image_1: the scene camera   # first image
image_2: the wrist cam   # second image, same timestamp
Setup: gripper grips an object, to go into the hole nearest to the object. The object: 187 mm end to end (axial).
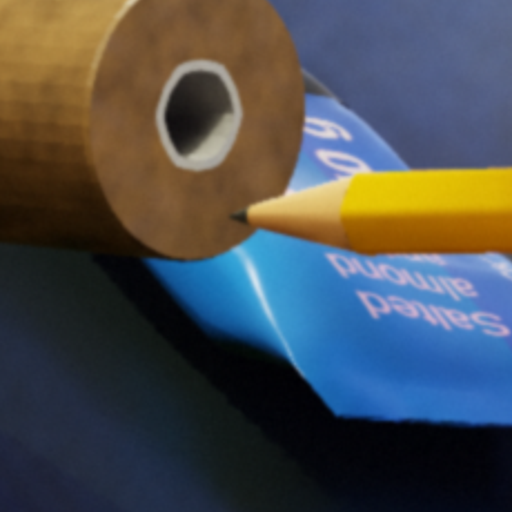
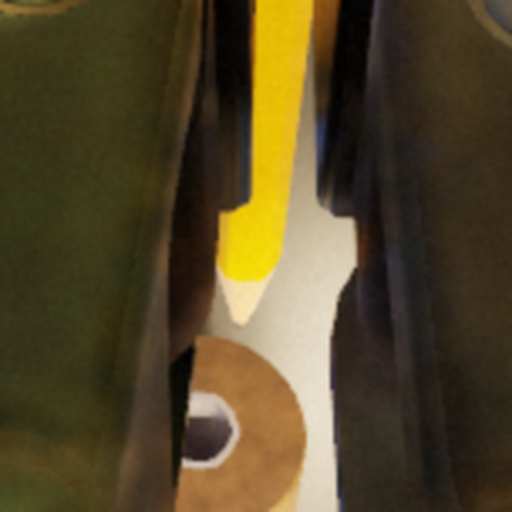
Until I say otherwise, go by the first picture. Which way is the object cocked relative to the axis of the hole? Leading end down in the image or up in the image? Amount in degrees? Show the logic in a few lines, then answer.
Leading end at (231, 216)
30 mm back along its center line: (484, 211)
If it were straight, that would be at (482, 241)
The difference has a component of 30.0 px up in the image
At about 12.31 px/mm, that's 30.0 / 12.31 = 2.4 mm
Its tail end leans asin(2.4 / 30) = 5° that way, so its leading end points down in the image
Final answer: Down, 5°

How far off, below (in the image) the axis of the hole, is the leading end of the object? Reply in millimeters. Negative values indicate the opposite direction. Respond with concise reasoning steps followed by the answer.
Leading end at (231, 216), hole at (199, 115)
Gap along the axis ≈ 8.9 mm
Pushed straight in, it lands at (159, 209)
Its miss has a component of 97.8 px down in the image
Scale that way ≈ 11.68 px/mm
Offset = 97.8 / 11.68 = 8.4 mm
Final answer: 8.4

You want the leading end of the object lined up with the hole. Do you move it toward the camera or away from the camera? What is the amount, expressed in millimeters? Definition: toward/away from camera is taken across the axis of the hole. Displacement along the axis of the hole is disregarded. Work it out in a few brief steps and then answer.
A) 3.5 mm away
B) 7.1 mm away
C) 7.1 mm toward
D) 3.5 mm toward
The first picture: leading end at (231, 216), hole at (199, 115)
The second picture: leading end at (239, 328), hole at (197, 429)
Let g be the gap along the axis, d the offset away from the first picture's camera, and s the offset downward in the first picture
s ≈ 8.4 mm
In the first picture it looks 3.4 mm out along the axis: 0.68 g + 0.74 d - 0.01 s = 3.4
In the second picture it looks 4.1 mm across the axis (right is positive): -1.0 d + 0.07 s = 4.1
Solving: g = 8.9 mm, d = -3.5 mm
Final answer: A
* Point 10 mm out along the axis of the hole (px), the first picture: (279, 121)
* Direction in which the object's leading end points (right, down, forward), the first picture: [-0.76, 0.03, 0.64]
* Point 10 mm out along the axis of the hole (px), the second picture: (199, 384)
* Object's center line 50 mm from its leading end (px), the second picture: (263, 54)
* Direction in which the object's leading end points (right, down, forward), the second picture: [-0.02, 0.65, 0.76]
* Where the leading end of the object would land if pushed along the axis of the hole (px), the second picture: (235, 368)

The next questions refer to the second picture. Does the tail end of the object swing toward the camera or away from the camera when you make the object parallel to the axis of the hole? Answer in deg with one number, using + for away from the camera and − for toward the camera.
5
